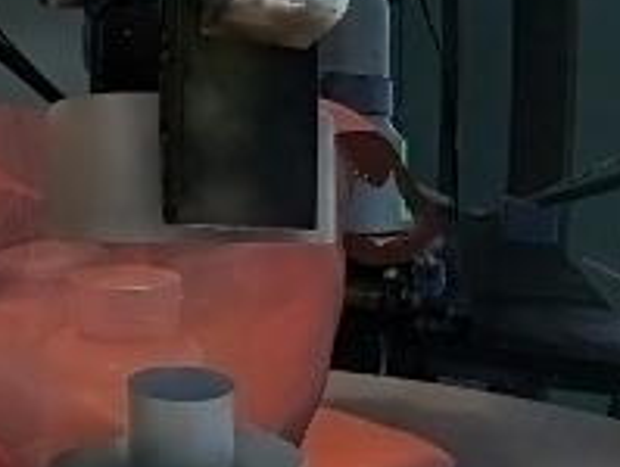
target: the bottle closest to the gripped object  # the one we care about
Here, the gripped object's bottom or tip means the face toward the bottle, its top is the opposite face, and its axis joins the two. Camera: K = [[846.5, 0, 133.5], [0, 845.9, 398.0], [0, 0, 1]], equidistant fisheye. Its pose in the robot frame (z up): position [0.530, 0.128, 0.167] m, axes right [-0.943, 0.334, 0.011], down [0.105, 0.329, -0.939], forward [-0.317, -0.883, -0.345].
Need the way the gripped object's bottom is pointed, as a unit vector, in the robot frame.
[0.04, 0.14, -0.99]
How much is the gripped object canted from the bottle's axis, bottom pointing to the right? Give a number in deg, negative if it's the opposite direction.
1
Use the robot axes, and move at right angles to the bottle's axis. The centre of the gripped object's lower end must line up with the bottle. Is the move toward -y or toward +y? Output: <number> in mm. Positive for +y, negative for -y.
-3
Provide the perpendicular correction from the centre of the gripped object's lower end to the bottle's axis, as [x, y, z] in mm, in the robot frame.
[0.4, -2.8, 0.0]
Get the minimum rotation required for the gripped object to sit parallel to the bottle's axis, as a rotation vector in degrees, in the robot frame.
[-8, 2, 0]
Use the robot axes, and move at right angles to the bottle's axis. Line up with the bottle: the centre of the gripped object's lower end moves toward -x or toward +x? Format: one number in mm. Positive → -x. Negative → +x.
0
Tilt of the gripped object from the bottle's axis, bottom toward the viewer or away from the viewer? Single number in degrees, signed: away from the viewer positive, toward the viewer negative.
-8
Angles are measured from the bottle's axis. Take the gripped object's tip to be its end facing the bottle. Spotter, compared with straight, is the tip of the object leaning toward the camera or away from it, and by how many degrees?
Toward the camera, 8°
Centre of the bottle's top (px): (180,382)
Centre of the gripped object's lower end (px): (194,240)
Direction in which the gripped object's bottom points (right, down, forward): [0.00, 0.98, 0.20]
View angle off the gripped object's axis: 89°
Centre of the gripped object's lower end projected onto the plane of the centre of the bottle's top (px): (189,387)
